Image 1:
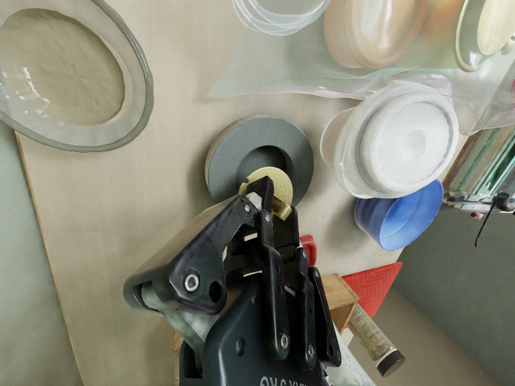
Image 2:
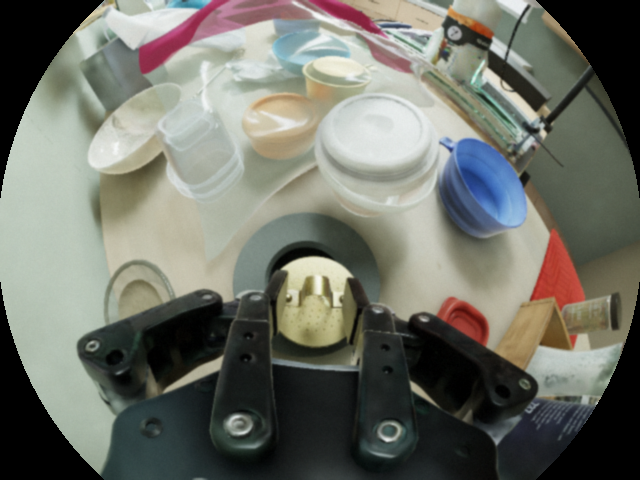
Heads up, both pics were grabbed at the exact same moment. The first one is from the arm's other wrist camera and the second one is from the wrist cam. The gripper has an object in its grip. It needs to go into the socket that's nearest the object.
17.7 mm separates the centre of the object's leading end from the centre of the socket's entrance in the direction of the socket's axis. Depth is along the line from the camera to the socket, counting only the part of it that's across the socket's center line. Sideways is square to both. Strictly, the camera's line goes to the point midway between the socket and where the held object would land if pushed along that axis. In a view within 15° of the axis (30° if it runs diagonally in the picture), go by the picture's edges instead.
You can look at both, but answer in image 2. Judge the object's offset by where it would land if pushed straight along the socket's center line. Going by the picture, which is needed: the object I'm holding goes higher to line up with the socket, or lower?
higher

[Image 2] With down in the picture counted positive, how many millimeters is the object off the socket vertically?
14.6 mm

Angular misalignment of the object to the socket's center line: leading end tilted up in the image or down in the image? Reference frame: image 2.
Down

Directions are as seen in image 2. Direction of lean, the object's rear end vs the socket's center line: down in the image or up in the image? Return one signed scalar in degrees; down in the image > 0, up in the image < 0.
-13

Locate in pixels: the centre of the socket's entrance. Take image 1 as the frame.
(265, 177)

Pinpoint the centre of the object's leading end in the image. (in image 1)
(265, 199)

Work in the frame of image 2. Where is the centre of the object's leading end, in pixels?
(315, 300)

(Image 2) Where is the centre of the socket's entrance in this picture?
(306, 281)

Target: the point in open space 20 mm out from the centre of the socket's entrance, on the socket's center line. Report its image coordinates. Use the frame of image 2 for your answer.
(307, 276)

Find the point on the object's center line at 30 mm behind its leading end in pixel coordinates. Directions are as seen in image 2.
(319, 283)

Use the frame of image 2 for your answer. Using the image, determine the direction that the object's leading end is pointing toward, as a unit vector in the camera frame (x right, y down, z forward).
[-0.09, 0.53, 0.85]

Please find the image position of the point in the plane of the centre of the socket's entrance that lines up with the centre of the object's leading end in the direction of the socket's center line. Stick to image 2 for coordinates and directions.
(313, 302)

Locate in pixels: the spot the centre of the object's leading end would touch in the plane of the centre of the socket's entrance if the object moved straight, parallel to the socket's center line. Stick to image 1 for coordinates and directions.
(258, 191)
